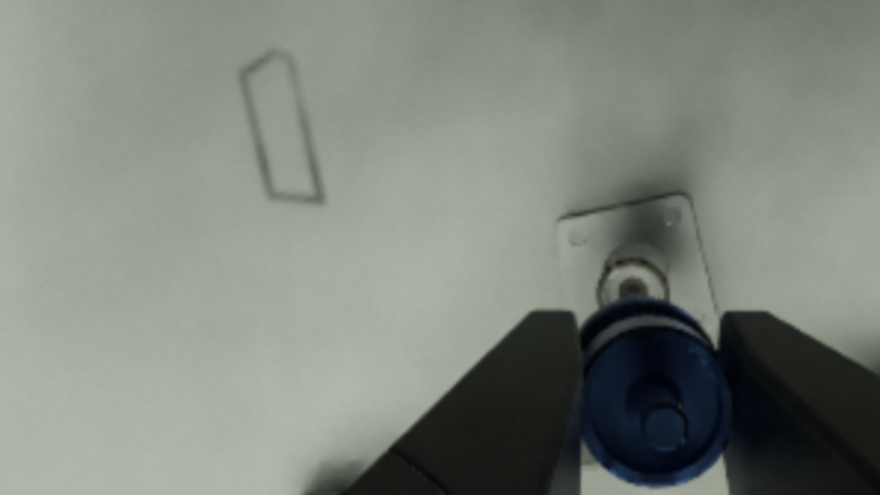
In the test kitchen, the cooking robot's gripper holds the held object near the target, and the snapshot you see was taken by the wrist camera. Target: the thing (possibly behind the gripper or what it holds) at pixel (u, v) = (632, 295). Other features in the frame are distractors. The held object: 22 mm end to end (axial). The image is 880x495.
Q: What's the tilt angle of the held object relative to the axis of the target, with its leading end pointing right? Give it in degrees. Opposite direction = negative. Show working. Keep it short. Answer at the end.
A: Leading end at [640, 372]
20 mm back along its center line: [662, 421]
If it were straight, that would be at [636, 434]
The difference has a component of 26.2 px right
At about 12.83 px/mm, that's 26.2 / 12.83 = 2.0 mm
Its back end leans asin(2.0 / 20) = 6° that way, so its leading end points left
So: -6

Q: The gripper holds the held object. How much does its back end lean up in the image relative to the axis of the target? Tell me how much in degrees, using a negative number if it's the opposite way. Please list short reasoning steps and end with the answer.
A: Leading end at [640, 372]
20 mm back along its center line: [662, 421]
If it were straight, that would be at [636, 434]
The difference has a component of 13.5 px up in the image
At about 12.76 px/mm, that's 13.5 / 12.76 = 1.1 mm
Its back end leans asin(1.1 / 20) = 3° that way, so its leading end points down in the image
So: 3

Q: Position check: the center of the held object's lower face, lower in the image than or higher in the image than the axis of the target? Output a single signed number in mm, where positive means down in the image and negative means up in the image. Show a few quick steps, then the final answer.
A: Leading end at [640, 372], target at [632, 295]
Gap along the axis ≈ 21.7 mm
Pushed straight on, it lands at [644, 326]
Its miss has a component of 30.3 px down in the image
Scale that way ≈ 8.78 px/mm
Offset = 30.3 / 8.78 = 3.5 mm
So: 3.5

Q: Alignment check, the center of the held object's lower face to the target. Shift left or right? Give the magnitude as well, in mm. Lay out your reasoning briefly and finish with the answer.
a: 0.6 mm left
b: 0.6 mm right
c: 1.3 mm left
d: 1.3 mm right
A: Leading end at [640, 372], target at [632, 295]
Gap along the axis ≈ 21.7 mm
Pushed straight on, it lands at [644, 326]
Its miss has a component of 11.6 px right
Scale that way ≈ 8.83 px/mm
Offset = 11.6 / 8.83 = 1.3 mm
So: c

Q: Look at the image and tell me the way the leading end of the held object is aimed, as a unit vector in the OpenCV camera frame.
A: [0.04, 0.06, 1.00]

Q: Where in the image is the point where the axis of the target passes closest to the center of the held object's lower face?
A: [627, 335]

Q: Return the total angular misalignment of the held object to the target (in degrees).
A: 7°
